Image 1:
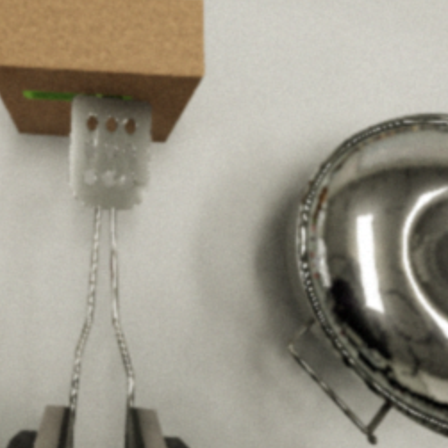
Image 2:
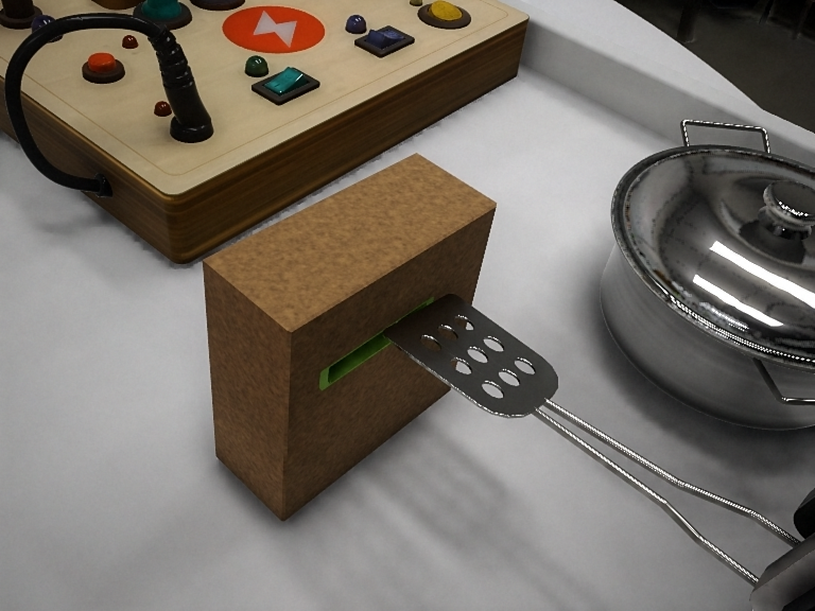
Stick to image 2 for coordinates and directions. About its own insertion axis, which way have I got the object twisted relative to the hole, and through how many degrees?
Clockwise, through 8 degrees.
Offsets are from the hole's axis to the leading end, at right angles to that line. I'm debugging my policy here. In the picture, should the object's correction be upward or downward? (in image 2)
Downward
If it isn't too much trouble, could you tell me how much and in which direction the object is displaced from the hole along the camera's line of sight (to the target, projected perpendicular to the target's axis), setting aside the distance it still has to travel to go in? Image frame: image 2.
5.3 mm away from the camera
